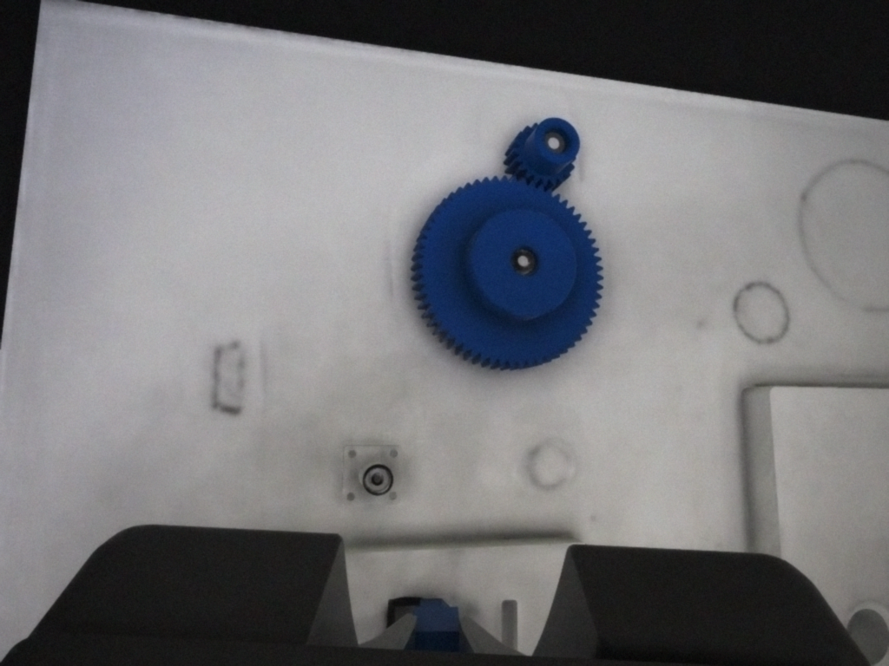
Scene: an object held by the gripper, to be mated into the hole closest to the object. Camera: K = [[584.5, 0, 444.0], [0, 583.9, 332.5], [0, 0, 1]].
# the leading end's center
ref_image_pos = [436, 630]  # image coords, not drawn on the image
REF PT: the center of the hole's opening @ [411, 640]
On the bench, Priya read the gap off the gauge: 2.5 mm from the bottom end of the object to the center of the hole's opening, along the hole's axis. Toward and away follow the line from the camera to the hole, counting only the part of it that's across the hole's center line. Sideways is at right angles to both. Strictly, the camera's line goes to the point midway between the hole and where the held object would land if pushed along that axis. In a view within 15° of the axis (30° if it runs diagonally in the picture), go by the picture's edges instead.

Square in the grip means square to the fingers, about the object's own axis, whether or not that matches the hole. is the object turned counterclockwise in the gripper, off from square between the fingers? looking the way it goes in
yes

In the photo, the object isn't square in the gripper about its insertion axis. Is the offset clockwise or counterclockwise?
Counterclockwise

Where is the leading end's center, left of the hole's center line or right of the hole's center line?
Right

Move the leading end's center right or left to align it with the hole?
Left
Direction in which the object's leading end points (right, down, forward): [0.00, 0.07, 1.00]
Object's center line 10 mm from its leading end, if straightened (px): [445, 644]
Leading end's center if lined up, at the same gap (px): [413, 643]
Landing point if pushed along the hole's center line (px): [435, 627]
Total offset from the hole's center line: 7.2 mm
